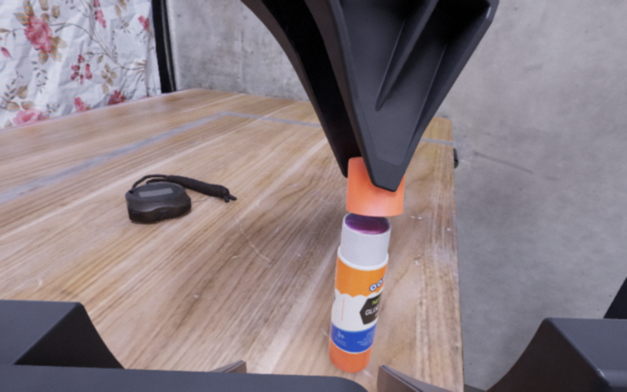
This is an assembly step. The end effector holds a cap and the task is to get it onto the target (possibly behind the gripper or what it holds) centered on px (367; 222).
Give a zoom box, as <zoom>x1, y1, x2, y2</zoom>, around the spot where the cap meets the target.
<zoom>320, 150, 440, 270</zoom>
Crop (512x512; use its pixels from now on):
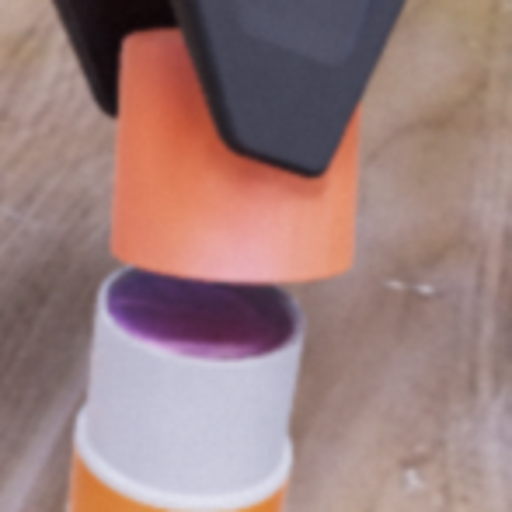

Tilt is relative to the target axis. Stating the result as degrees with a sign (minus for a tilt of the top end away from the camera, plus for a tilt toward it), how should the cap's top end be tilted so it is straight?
+15°

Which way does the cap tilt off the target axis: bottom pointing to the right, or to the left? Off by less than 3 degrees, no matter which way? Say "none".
Right

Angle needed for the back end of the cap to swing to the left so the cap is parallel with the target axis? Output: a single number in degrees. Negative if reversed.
-5

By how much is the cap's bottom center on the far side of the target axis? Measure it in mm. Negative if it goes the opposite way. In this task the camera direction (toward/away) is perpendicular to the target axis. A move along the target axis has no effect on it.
-3.2

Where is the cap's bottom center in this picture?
(229, 255)

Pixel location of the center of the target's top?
(201, 306)

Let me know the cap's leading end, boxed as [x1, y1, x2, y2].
[110, 230, 352, 284]

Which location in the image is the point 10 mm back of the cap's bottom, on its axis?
(234, 168)

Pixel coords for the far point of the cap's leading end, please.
(234, 231)

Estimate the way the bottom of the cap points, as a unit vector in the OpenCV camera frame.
[-0.02, 0.98, 0.18]

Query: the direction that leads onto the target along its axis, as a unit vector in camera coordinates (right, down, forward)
[-0.05, 0.89, 0.44]

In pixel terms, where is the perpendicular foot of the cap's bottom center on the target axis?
(210, 239)

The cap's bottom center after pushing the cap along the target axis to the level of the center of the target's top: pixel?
(220, 323)
